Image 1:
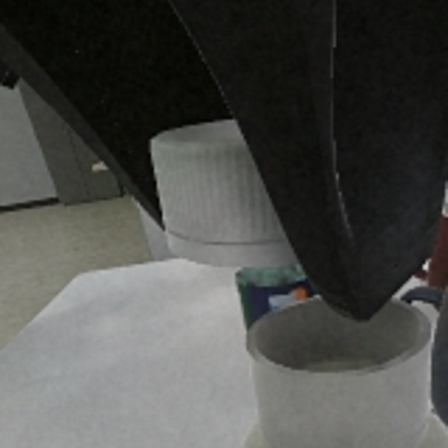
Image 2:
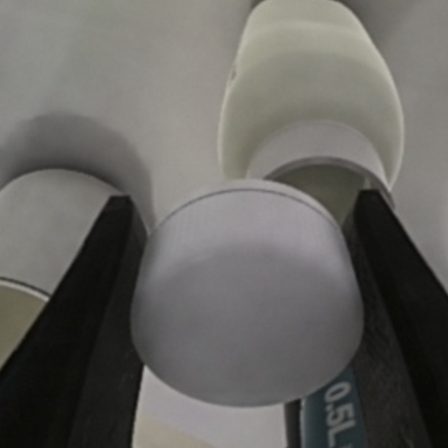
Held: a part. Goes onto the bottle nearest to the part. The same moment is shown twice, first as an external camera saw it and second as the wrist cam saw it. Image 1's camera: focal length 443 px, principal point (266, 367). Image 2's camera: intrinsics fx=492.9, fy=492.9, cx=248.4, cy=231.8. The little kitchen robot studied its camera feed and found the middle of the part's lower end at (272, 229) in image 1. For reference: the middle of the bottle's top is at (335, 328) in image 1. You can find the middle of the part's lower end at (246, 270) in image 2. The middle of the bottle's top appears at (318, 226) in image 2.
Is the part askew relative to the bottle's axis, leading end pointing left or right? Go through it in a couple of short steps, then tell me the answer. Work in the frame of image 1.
Leading end at (272, 229)
10 mm back along its center line: (268, 172)
If it were straight, that would be at (264, 172)
The difference has a component of 3.6 px right
At about 5.71 px/mm, that's 3.6 / 5.71 = 0.6 mm
Its tail end leans asin(0.6 / 10) = 3° that way, so its leading end points left
=> left
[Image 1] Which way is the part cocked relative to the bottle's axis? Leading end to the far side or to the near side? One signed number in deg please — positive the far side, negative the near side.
+3
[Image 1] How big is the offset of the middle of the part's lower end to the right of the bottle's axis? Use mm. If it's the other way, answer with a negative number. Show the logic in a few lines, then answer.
Leading end at (272, 229), bottle at (335, 328)
Gap along the axis ≈ 16.5 mm
Pushed straight on, it lands at (283, 309)
Its miss has a component of 49.6 px left
Scale that way ≈ 5.17 px/mm
Offset = 49.6 / 5.17 = 9.6 mm
=> -9.6
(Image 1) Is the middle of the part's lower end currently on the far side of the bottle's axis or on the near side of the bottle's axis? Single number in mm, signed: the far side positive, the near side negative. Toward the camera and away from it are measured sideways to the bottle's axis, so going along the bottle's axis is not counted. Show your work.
Image 1: leading end at (272, 229), bottle at (335, 328)
Image 2: leading end at (246, 270), bottle at (318, 226)
Let g be the gap along the axis, d the offset away from image 1's camera, and s the offset to the right in image 1
s ≈ -9.6 mm
In image 1 it looks 19.5 mm out along the axis: 0.89 g + 0.45 d + 0.03 s = 19.5
In image 2 it looks 6.8 mm out along the axis: 0.55 g - 0.65 d - 0.52 s = 6.8
Solving: g = 16.6 mm, d = 11.2 mm
=> +11.2
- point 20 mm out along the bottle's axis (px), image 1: (327, 217)
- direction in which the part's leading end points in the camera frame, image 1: [0.08, 0.83, 0.55]
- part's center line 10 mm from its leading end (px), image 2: (246, 305)
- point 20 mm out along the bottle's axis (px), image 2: (324, 285)
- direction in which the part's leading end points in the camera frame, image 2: [-0.02, -0.54, 0.84]
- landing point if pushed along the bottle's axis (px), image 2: (250, 223)
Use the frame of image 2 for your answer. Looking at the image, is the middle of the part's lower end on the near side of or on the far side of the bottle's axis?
near side
